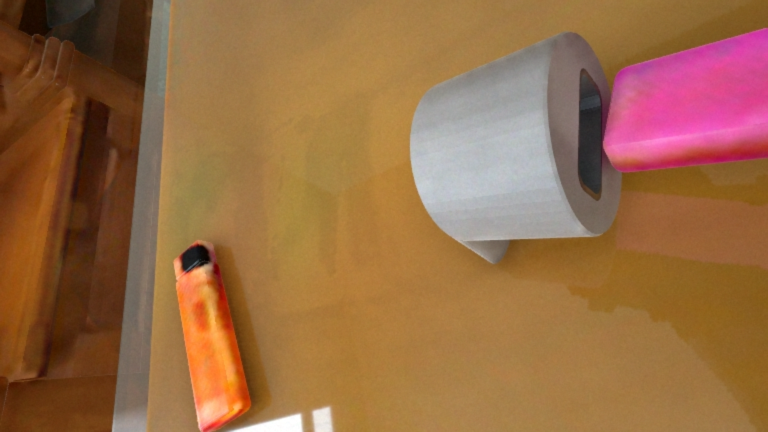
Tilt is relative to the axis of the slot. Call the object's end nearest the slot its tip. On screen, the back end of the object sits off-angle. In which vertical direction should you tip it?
Up
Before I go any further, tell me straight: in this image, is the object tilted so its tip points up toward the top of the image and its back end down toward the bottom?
Yes
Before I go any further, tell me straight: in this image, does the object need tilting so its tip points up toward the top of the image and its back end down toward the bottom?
No
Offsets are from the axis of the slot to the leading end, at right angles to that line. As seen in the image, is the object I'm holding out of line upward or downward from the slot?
upward
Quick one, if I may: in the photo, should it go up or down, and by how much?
Down, 1.7 mm
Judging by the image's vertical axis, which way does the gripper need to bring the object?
Down
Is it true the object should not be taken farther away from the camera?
Yes
